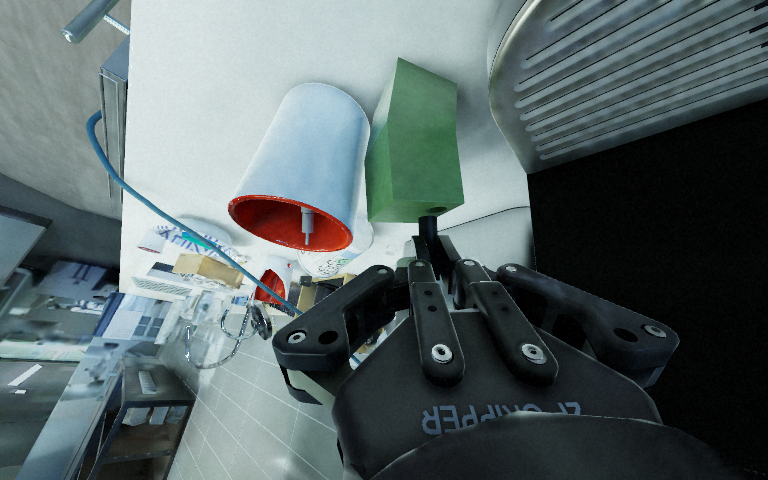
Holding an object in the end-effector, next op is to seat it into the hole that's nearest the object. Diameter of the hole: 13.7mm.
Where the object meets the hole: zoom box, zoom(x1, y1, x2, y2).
zoom(390, 180, 490, 280)
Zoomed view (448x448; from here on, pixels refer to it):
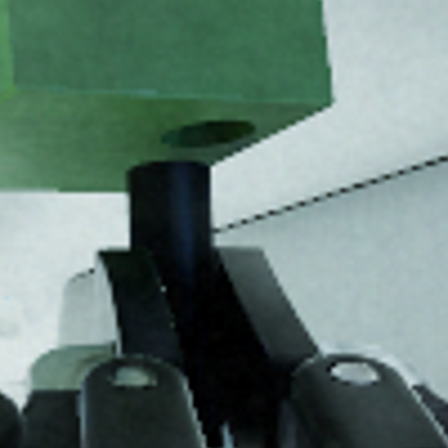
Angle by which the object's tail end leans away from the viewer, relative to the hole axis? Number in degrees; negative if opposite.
0
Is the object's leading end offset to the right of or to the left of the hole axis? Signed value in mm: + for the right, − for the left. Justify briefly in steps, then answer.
Leading end at [168, 169], hole at [207, 134]
Gap along the axis ≈ 3.3 mm
Pushed straight in, it lands at [165, 148]
Its miss has a component of 43.0 px to the left
Scale that way ≈ 6.86 px/mm
Offset = 43.0 / 6.86 = 6.3 mm
So: -6.3
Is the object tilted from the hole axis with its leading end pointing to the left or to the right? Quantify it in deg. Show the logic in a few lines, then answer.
Leading end at [168, 169]
20 mm back along its center line: [173, 301]
If it were straight, that would be at [181, 300]
The difference has a component of 7.7 px to the left
At about 6.85 px/mm, that's 7.7 / 6.85 = 1.1 mm
Its tail end leans asin(1.1 / 20) = 3° that way, so its leading end points to the right
So: right, 3°
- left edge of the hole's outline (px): [160, 140]
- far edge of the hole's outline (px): [208, 146]
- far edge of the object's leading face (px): [169, 179]
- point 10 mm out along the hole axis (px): [214, 201]
